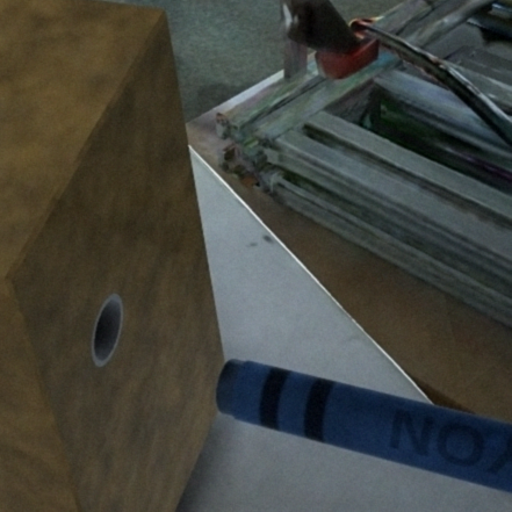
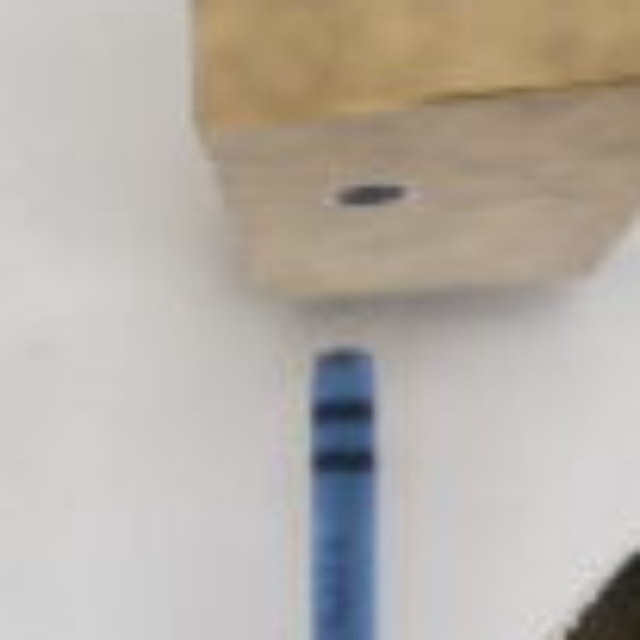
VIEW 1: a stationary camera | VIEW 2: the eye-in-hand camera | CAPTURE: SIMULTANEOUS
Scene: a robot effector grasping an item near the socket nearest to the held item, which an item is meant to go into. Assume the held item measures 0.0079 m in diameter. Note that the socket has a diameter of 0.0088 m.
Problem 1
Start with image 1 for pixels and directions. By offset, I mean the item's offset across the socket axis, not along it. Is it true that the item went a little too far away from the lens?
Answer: No
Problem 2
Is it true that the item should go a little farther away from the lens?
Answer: Yes
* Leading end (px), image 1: [224, 385]
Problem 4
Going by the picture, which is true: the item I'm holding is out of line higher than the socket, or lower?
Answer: lower
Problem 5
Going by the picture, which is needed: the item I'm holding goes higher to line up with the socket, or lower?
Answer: higher
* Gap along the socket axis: 18.5 mm
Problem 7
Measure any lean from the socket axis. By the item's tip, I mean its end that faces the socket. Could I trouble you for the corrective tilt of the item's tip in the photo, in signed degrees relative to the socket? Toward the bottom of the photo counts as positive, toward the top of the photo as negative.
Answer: -2°
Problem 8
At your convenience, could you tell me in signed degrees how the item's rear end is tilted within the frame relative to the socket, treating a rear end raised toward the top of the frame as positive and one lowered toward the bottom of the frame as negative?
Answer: +2°
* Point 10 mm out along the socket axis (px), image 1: [174, 348]
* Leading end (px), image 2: [343, 355]
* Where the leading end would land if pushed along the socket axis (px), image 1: [97, 349]
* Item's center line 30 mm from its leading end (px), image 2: [343, 603]
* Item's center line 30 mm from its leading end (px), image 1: [462, 445]
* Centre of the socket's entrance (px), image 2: [370, 195]
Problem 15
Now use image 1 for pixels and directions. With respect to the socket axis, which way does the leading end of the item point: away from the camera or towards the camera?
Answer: Away
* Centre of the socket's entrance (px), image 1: [107, 330]
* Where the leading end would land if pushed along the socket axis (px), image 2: [341, 198]
